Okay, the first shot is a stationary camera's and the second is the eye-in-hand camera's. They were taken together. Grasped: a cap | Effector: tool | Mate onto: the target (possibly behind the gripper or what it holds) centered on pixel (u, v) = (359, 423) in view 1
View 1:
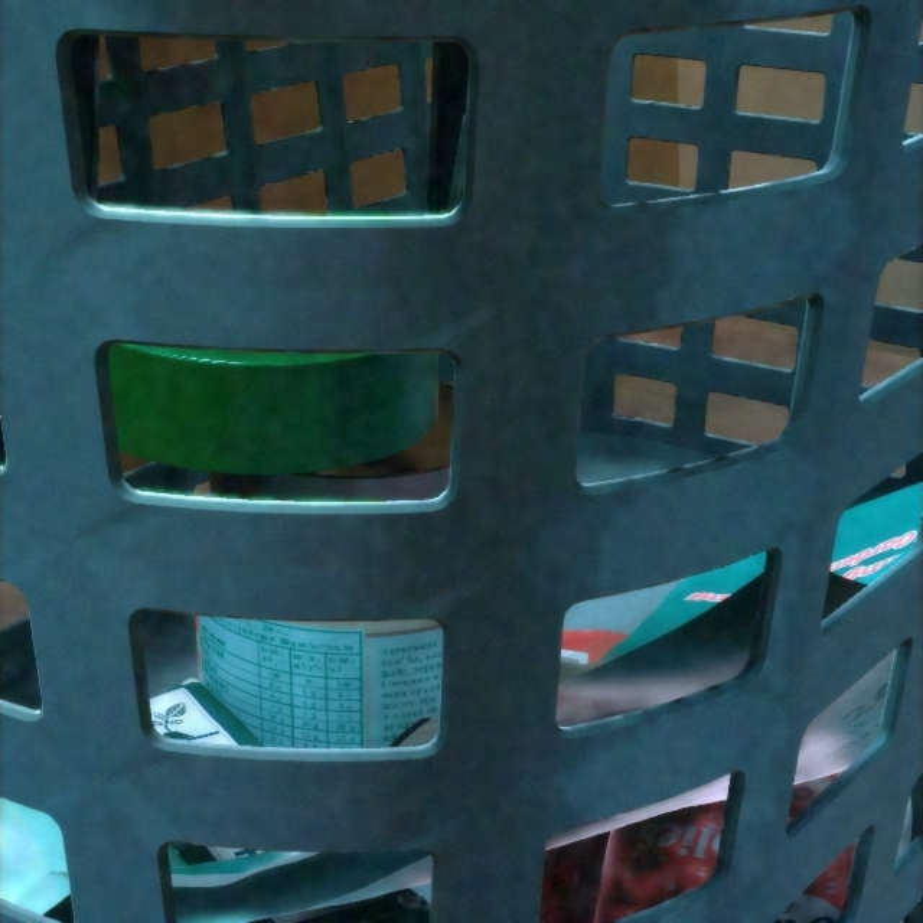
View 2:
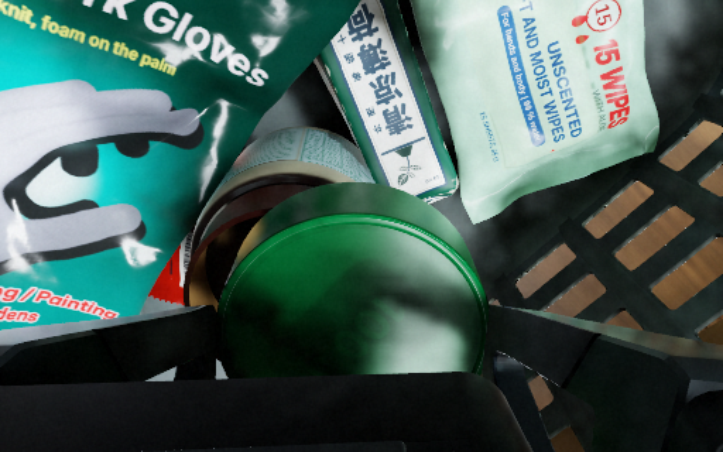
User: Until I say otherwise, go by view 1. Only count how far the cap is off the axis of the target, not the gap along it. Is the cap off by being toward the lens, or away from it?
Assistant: Toward the lens, 5.8 mm.
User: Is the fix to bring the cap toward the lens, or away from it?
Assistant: Away from the lens, 5.8 mm.
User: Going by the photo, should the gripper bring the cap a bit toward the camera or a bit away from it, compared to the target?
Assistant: A bit away from the camera, 5.8 mm.
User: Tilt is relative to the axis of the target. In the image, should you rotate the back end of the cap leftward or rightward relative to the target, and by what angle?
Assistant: Leftward, 2°
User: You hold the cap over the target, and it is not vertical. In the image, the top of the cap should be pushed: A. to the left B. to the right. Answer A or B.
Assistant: A
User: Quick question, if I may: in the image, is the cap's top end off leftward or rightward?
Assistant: It is off 2° rightward.
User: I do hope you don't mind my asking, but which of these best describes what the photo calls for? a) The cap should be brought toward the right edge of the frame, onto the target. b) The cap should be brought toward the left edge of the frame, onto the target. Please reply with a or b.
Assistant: a
